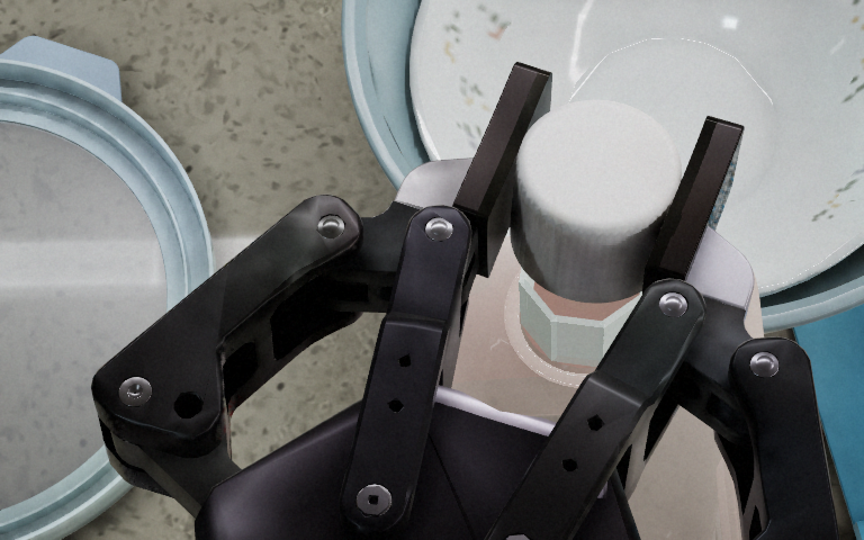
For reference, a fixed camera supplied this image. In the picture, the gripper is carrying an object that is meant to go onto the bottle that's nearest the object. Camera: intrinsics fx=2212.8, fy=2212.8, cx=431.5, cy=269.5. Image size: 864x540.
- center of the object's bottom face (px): (591, 235)
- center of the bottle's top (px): (586, 265)
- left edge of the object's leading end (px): (509, 231)
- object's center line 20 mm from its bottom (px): (598, 175)
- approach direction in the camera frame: [0.06, 0.41, 0.91]
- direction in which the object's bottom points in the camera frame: [0.00, 0.54, 0.84]
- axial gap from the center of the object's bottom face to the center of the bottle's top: 4.0 mm
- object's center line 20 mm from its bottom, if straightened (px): (592, 189)
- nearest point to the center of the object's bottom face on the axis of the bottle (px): (586, 257)
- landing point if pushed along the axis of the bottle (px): (591, 243)

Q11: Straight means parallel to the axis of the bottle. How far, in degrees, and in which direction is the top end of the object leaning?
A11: 3° to the right

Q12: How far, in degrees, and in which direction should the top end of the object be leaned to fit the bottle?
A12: 3° to the left

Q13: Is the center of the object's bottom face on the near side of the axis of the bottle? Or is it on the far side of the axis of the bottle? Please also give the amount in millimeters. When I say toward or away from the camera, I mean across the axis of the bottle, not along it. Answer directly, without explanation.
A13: far side, 4.7 mm

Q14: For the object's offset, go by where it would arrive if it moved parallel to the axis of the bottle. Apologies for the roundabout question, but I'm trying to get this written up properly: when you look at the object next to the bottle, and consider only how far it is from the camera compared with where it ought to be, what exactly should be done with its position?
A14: Move it closer to the camera

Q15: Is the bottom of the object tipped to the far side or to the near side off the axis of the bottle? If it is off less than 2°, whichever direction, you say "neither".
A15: near side

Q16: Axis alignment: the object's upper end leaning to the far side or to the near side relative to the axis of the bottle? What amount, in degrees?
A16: far side, 9°
